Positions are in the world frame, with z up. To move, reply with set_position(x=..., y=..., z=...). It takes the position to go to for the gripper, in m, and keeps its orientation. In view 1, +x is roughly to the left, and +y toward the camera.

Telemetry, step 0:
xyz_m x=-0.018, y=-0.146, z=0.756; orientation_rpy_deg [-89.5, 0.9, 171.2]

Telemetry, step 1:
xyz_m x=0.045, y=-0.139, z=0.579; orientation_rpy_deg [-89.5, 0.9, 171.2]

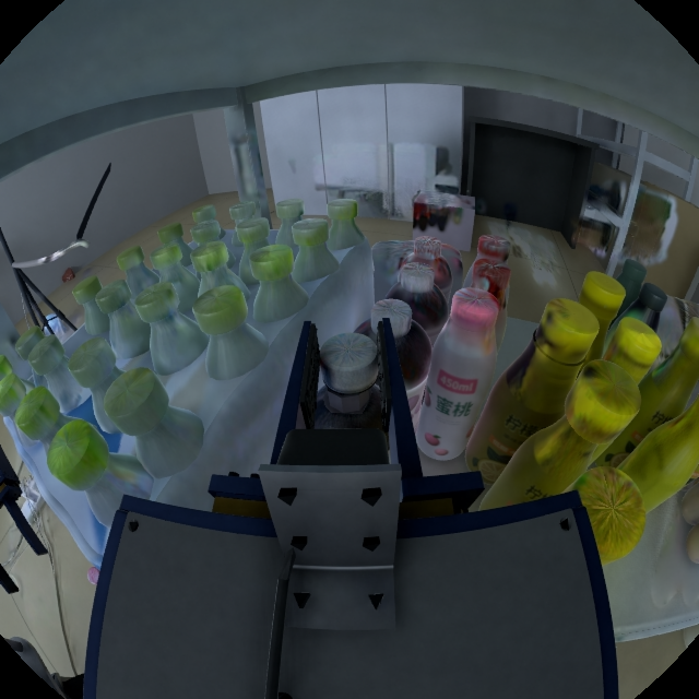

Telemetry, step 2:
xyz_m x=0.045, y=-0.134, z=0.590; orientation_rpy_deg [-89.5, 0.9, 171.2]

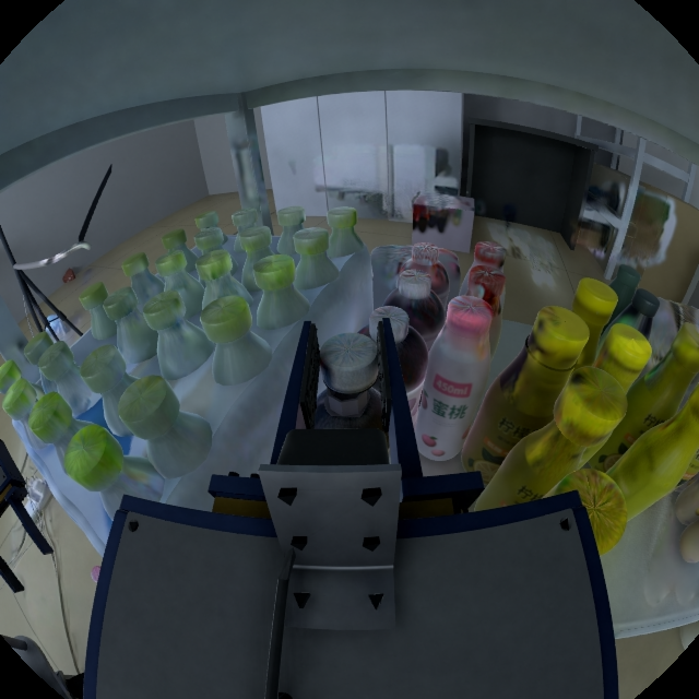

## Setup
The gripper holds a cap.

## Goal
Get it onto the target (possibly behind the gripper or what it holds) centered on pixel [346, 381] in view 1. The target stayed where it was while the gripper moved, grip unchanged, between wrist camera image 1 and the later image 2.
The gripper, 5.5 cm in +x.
set_position(x=0.100, y=-0.134, z=0.590)

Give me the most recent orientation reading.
[-89.5, 0.9, 171.2]

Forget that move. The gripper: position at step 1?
x=0.045, y=-0.139, z=0.579

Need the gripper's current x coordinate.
0.045
